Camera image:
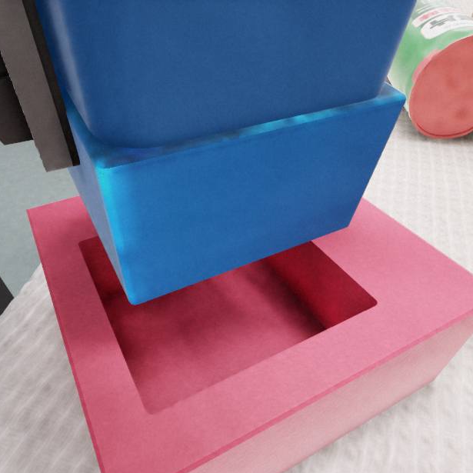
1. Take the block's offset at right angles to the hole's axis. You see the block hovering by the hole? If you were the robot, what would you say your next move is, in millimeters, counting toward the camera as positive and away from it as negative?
+17 mm
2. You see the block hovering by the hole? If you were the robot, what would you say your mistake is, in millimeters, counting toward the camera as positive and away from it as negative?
-17 mm
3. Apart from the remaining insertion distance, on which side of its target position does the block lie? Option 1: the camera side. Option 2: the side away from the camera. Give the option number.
2
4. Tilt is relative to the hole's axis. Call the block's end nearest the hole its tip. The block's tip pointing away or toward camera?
away
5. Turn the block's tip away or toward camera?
toward
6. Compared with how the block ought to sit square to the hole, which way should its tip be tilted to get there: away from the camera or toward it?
Toward it
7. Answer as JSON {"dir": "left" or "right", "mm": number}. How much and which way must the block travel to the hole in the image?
{"dir": "right", "mm": 3}
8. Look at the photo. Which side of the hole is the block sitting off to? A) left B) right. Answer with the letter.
A
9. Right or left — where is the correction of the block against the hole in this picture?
Right
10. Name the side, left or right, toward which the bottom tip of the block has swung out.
left
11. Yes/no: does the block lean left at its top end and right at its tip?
no
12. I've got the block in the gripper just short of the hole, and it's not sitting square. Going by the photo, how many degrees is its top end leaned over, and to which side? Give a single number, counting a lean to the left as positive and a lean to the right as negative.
-4.2°
